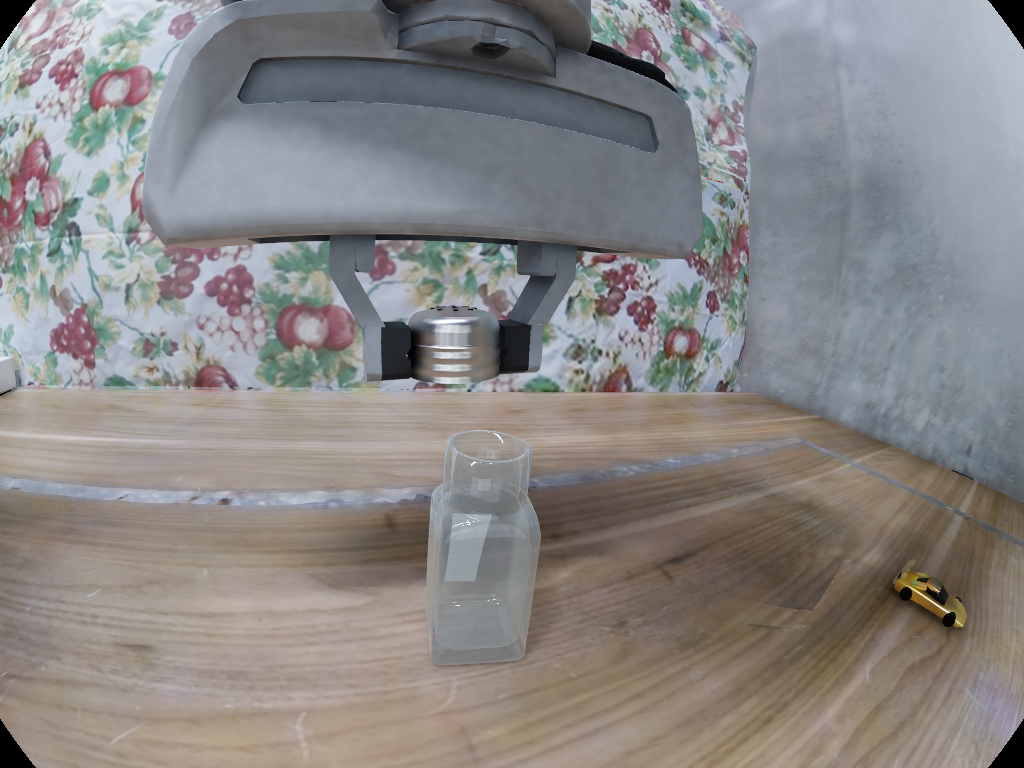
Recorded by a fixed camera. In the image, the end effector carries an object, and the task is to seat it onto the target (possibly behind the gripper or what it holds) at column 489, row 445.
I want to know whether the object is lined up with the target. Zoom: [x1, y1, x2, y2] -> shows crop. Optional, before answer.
[350, 200, 650, 500]
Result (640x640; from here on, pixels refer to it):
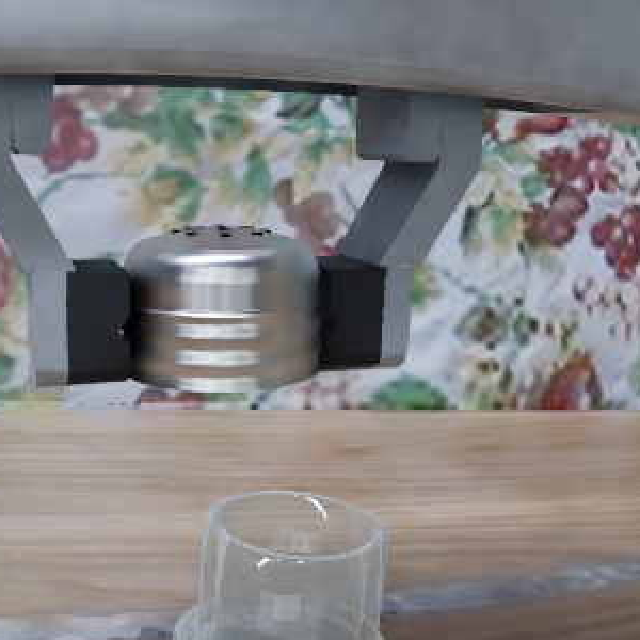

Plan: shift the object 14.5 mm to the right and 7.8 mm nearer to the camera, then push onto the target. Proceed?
No. Tilt the object's rear end 4° to the right, pivoting on its bottom. Then make that move, and guide it straight on.

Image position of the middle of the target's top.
(297, 523)

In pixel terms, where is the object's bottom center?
(220, 365)

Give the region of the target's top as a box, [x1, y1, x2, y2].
[204, 490, 389, 562]

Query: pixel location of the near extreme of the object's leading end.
(213, 392)

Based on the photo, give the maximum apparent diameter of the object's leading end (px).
201

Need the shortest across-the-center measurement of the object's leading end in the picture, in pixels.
47

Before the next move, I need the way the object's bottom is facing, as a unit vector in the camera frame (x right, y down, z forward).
[-0.03, 0.96, 0.26]

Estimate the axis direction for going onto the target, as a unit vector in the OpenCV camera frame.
[-0.11, 0.97, 0.23]

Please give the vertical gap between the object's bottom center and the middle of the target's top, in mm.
23.1

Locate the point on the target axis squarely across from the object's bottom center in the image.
(310, 384)

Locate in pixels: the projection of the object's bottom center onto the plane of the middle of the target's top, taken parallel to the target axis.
(211, 498)
